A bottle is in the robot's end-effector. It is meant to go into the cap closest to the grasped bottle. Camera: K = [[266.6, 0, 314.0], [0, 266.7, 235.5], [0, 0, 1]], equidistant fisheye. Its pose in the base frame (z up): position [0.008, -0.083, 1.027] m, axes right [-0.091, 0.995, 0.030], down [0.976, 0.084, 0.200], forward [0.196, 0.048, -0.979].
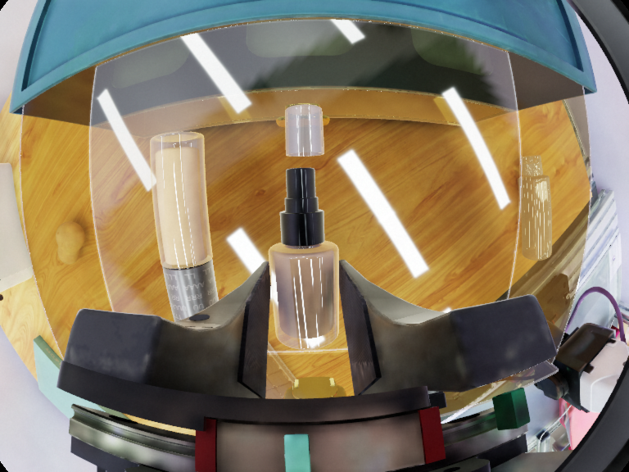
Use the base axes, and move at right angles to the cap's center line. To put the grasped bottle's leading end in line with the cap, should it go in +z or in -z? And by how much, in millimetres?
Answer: Can't tell exactly from this view: somewhere between 5.0 mm -z and 16.0 mm +z. A closer look or another angle would help.
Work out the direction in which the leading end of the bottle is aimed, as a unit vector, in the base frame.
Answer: [-0.99, -0.12, -0.02]
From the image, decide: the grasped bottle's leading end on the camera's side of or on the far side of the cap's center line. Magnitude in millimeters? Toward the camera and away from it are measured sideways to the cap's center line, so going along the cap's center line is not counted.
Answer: Unclear from this view: probably between 6.0 mm to the camera's side and 14.0 mm to the far side. A closer look or another angle would help.
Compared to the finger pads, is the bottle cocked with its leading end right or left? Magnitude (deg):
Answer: 0°
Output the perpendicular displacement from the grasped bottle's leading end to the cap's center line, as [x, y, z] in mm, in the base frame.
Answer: [-0.3, 2.7, 0.3]
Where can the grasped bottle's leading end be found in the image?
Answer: (300, 168)
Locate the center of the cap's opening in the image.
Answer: (305, 154)
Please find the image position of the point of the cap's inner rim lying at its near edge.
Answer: (305, 152)
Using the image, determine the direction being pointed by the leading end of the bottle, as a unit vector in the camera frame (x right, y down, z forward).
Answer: [-0.03, -0.98, -0.18]
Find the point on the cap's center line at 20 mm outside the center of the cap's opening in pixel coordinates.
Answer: (306, 193)
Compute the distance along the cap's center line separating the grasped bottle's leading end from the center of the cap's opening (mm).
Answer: 7.2
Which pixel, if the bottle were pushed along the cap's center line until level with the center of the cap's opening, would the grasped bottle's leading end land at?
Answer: (299, 154)
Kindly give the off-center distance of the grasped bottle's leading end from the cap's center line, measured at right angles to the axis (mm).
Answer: 2.7
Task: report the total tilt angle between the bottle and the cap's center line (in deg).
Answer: 1
